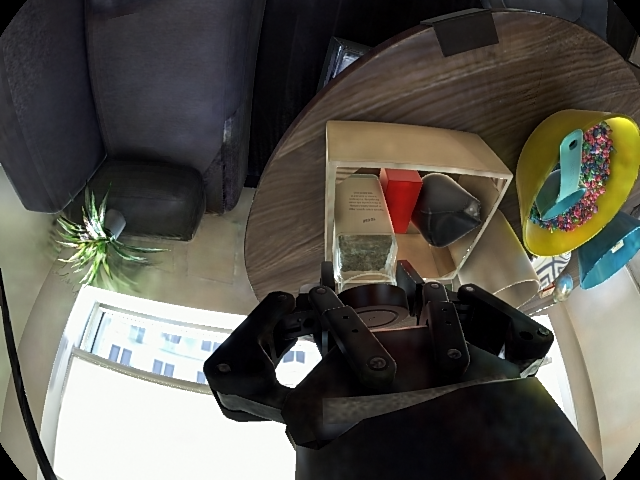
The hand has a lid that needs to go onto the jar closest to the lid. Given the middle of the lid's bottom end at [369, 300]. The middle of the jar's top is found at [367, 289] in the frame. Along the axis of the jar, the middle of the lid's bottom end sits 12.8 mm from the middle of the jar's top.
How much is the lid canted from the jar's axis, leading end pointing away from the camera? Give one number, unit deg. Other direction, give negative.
-4

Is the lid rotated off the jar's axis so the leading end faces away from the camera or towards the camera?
towards

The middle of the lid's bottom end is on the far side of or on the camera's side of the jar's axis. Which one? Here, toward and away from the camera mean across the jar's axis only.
camera's side

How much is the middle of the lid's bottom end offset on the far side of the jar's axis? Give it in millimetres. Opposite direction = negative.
-9.1

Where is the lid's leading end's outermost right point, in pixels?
[406, 295]

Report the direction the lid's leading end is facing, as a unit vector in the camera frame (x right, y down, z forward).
[-0.01, -0.80, 0.60]

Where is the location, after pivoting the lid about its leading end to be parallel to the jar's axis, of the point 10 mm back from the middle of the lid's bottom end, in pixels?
[371, 315]

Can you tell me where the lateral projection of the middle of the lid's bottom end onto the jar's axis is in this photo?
[370, 306]

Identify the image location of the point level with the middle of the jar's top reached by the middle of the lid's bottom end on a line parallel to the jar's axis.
[367, 282]
